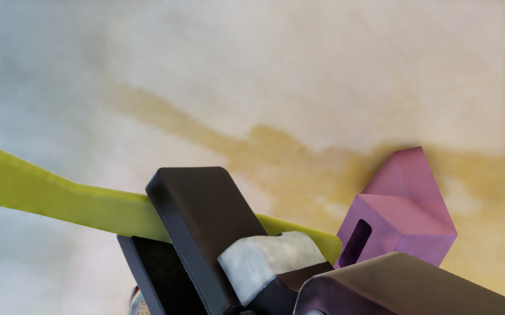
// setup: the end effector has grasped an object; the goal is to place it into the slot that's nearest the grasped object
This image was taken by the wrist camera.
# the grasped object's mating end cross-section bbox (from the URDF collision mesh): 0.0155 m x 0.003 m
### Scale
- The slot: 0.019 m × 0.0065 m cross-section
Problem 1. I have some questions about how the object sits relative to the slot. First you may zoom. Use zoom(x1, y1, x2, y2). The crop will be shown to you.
zoom(290, 160, 440, 310)
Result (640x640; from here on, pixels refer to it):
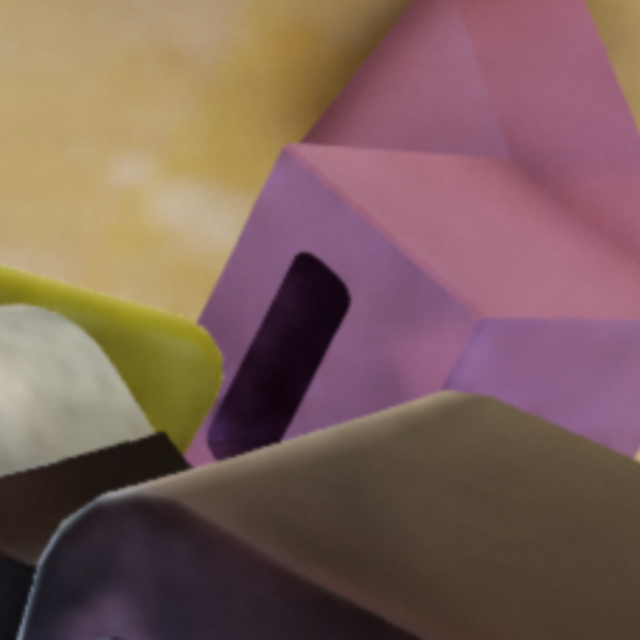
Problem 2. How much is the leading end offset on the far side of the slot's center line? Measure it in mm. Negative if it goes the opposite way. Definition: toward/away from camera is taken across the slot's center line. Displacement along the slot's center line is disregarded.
-2
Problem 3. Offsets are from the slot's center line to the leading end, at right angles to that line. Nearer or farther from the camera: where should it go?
farther
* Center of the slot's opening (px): (276, 371)
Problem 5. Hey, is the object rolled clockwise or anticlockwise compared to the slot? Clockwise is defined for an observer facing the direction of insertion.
Anticlockwise
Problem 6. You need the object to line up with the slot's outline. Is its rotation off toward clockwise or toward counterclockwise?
It's off toward counterclockwise.
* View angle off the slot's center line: 44°
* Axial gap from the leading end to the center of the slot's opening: 11 mm
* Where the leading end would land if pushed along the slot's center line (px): (301, 415)
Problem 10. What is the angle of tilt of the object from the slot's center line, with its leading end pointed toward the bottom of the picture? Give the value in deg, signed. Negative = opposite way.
11
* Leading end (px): (195, 418)
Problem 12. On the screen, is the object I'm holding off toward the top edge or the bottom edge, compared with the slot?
bottom
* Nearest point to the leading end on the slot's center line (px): (170, 372)
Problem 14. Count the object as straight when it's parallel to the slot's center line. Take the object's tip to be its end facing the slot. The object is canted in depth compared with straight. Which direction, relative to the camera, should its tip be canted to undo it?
Away from the camera
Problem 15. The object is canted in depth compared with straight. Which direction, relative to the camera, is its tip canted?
Toward the camera
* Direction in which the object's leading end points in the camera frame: [0.84, 0.27, 0.47]
